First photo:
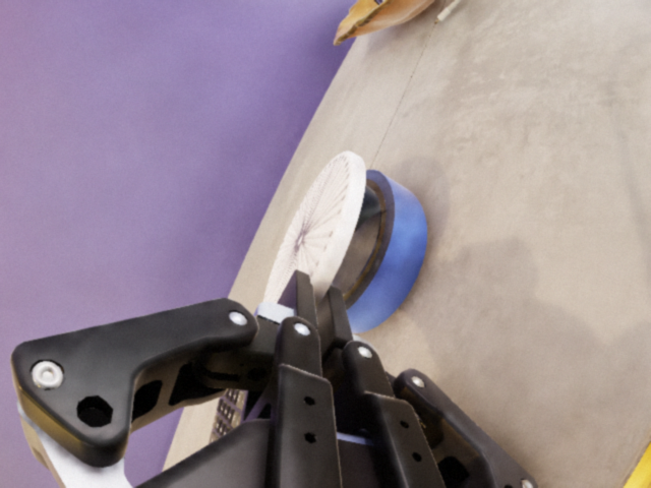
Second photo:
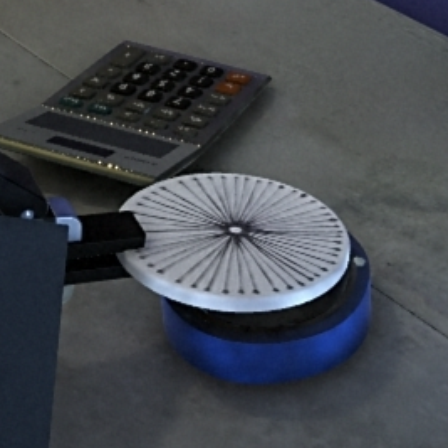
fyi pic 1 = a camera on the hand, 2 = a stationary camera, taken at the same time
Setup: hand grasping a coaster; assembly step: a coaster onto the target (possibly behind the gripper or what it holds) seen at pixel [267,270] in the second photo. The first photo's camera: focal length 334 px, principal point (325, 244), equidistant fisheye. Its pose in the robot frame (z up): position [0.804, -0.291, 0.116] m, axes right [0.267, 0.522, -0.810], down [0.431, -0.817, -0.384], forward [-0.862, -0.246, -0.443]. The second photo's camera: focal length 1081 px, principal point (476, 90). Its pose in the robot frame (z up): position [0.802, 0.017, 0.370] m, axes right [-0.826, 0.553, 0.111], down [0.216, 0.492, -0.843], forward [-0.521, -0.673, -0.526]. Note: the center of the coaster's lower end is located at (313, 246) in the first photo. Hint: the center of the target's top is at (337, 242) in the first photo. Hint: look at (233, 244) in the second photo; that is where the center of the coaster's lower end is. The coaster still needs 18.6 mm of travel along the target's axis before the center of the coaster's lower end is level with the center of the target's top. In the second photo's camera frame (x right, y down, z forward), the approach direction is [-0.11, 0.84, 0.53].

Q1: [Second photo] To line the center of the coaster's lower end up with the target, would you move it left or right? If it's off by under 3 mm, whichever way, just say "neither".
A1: Right

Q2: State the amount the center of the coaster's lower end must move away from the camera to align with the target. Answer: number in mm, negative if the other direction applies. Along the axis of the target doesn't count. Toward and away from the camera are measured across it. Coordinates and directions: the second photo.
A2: 2.8

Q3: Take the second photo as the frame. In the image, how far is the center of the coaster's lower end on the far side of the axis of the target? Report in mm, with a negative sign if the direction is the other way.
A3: -2.8

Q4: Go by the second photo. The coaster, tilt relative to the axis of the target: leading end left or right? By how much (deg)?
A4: 7° left

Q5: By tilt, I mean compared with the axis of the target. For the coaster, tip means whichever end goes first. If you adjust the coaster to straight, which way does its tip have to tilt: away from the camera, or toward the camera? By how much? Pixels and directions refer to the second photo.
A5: Away from the camera, 7 degrees
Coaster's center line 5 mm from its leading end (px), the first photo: (304, 242)
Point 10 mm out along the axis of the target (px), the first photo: (322, 235)
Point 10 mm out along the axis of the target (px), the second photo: (268, 253)
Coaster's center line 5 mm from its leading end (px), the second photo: (235, 234)
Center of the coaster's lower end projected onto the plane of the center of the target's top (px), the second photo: (233, 275)
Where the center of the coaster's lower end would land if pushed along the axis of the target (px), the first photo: (341, 259)
